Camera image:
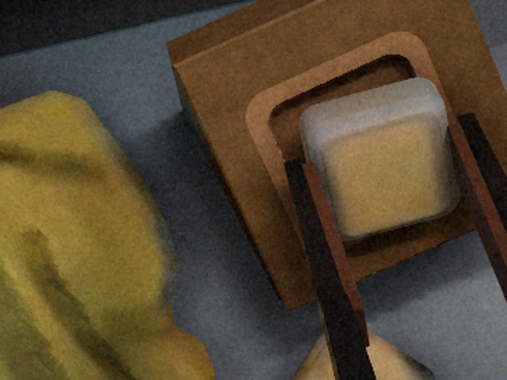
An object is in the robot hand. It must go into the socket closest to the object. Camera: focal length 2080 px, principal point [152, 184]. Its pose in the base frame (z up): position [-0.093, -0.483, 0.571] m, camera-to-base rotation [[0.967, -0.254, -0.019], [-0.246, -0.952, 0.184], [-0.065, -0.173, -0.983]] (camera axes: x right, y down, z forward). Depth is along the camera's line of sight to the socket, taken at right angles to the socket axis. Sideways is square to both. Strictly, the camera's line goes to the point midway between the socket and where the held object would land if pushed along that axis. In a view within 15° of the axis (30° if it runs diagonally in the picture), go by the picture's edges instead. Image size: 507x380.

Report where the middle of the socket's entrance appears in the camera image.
[361, 145]
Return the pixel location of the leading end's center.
[375, 150]
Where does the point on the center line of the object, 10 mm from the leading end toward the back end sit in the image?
[384, 169]
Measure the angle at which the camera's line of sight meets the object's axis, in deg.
30.8 degrees
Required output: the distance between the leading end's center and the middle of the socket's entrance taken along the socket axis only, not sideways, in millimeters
3.8 mm
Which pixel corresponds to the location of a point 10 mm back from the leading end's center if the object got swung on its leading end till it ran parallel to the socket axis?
[382, 164]
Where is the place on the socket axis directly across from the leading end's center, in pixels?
[364, 150]
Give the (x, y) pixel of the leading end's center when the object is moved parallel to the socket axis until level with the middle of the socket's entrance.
[372, 144]
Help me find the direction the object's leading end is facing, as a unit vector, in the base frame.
[-0.02, 0.65, -0.76]
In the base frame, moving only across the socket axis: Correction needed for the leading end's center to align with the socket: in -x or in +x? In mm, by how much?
-x, 2.6 mm
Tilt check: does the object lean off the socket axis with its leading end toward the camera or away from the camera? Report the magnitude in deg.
toward, 8.1 degrees
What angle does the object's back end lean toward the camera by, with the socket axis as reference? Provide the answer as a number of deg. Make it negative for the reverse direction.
-8.1
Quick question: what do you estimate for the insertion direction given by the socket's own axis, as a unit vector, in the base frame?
[0.00, 0.53, -0.85]
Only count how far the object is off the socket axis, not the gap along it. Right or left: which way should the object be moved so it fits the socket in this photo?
left
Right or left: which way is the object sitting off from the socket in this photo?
right
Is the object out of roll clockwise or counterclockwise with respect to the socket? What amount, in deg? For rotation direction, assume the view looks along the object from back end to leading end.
clockwise, 10.5 degrees
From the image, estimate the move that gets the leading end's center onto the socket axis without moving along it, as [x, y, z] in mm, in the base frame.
[-2.6, 0.5, 0.3]
